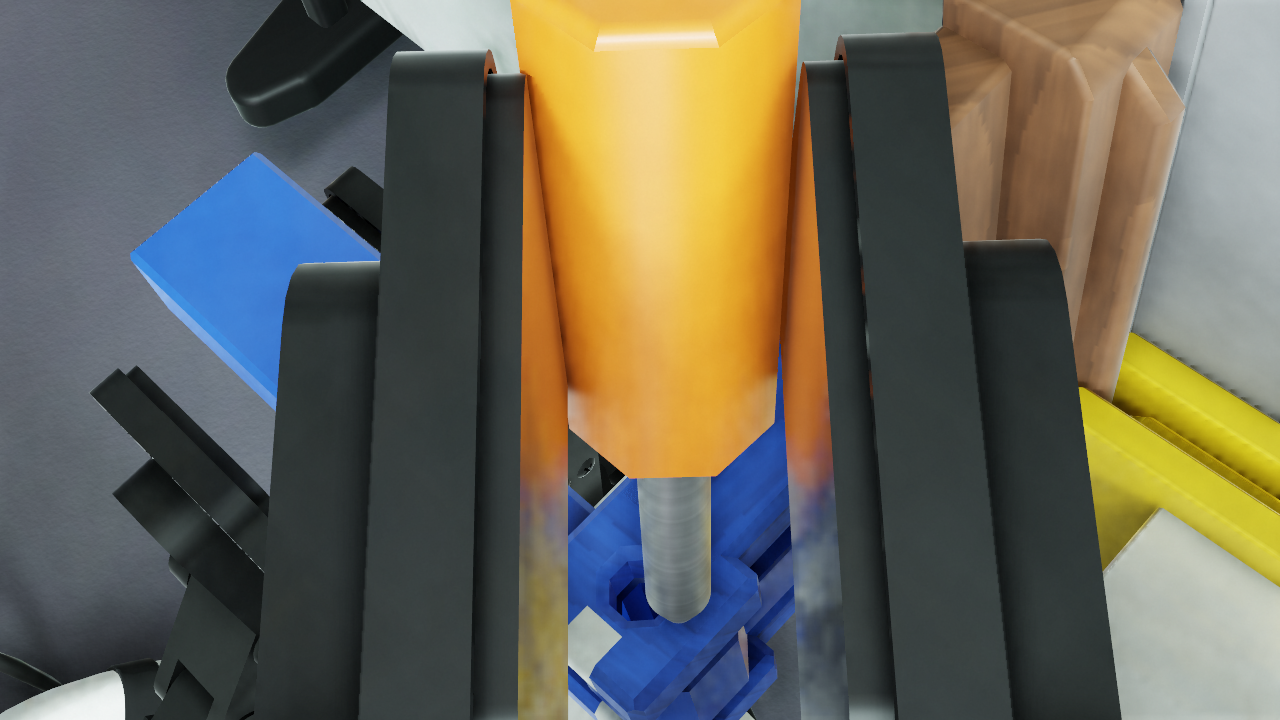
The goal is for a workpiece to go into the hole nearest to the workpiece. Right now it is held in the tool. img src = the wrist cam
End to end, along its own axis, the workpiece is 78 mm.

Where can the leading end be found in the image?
(678, 610)
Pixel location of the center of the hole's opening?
(638, 585)
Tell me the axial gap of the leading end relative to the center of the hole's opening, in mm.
8.2 mm
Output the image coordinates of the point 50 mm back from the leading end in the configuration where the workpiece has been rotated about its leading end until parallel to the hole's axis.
(587, 335)
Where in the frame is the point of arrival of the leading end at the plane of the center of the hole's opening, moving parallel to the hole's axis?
(688, 640)
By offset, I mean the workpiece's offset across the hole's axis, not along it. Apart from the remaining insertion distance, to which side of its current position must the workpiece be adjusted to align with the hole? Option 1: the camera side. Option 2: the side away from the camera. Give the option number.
2
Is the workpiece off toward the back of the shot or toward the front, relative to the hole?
Toward the front
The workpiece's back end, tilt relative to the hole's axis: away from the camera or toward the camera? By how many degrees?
Away, 3°
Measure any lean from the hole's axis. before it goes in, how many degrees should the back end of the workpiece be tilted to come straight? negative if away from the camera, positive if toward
+3°
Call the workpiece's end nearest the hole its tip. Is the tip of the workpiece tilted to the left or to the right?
The tip is tilted to the left.
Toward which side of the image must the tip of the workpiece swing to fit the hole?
Right
